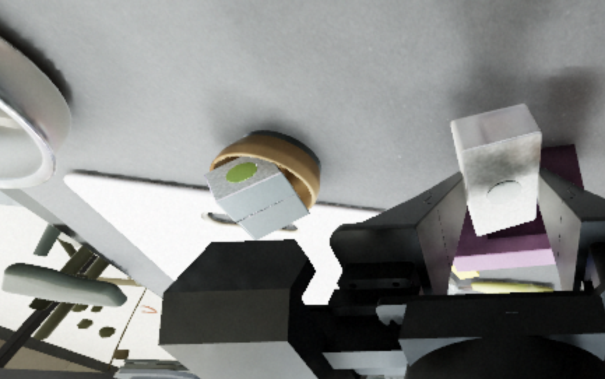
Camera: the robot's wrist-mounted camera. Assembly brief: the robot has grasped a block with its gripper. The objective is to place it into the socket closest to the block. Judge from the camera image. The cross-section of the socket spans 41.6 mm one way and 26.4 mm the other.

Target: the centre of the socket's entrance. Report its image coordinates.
x=514, y=219
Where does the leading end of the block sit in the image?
x=501, y=214
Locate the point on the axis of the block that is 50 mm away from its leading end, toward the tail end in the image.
x=497, y=157
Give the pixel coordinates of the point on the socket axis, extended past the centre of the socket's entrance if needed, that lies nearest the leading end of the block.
x=512, y=207
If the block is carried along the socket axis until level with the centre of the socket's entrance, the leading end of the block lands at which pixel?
x=504, y=225
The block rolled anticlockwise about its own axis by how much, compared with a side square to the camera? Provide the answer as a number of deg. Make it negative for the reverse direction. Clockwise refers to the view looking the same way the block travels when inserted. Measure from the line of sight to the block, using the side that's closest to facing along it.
14
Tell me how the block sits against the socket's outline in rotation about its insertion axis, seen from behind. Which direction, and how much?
Counterclockwise, 17 degrees
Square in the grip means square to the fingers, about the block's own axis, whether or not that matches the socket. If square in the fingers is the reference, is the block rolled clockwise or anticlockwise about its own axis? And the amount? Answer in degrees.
anticlockwise, 17°
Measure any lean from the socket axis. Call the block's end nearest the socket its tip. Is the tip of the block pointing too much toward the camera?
No
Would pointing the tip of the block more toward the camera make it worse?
No
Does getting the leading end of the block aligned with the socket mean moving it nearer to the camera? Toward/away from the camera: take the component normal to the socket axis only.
no
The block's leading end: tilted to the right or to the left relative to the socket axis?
left
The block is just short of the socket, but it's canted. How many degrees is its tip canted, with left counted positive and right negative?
+6°
